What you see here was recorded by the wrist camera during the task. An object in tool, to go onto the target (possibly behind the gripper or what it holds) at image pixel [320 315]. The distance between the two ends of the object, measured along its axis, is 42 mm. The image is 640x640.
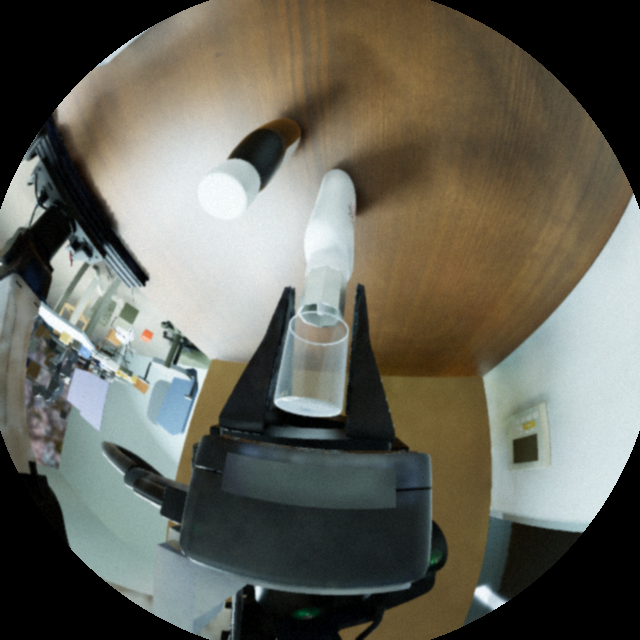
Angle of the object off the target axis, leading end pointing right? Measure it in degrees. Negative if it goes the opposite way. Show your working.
Leading end at (318, 329)
30 mm back along its center line: (311, 384)
If it were straight, that would be at (310, 385)
The difference has a component of 0.8 px right
At about 2.21 px/mm, that's 0.8 / 2.21 = 0.4 mm
Its back end leans asin(0.4 / 30) = 1° that way, so its leading end points left
So: -1

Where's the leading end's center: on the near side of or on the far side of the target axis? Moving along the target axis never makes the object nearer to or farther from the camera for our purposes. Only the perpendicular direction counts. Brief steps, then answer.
Leading end at (318, 329), target at (320, 315)
Gap along the axis ≈ 10.0 mm
Pushed straight on, it lands at (321, 313)
Its miss has a component of 2.3 px to the near side
Scale that way ≈ 1.03 px/mm
Offset = 2.3 / 1.03 = 2.2 mm
So: Near side
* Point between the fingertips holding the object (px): (323, 292)
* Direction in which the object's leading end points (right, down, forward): [0.12, -0.81, 0.57]
